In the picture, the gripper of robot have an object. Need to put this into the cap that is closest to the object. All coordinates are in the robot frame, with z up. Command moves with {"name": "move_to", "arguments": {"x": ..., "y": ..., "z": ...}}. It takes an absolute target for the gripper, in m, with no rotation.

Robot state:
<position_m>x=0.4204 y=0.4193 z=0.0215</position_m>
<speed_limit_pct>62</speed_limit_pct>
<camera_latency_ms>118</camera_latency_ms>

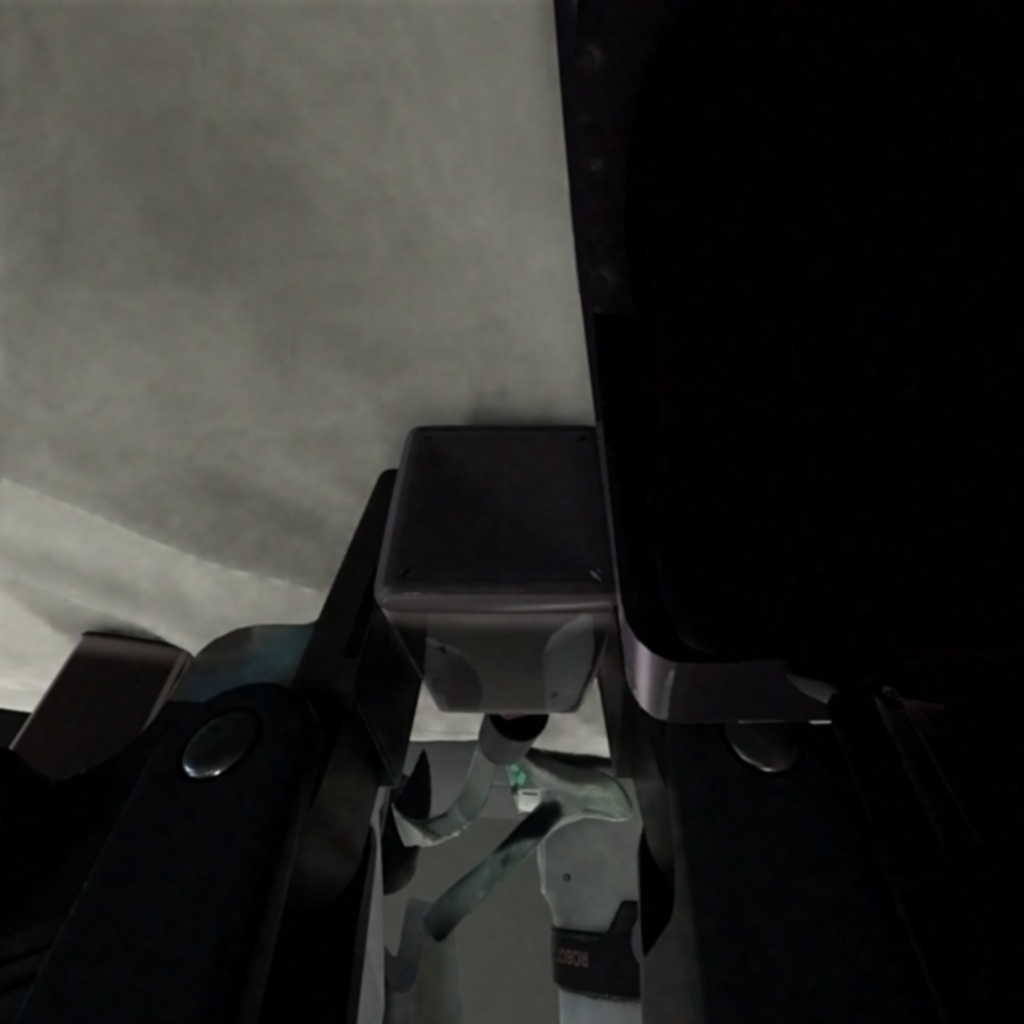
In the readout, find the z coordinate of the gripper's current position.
0.0215 m
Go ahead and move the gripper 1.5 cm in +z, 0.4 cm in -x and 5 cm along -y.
{"name": "move_to", "arguments": {"x": 0.4164, "y": 0.3693, "z": 0.0365}}
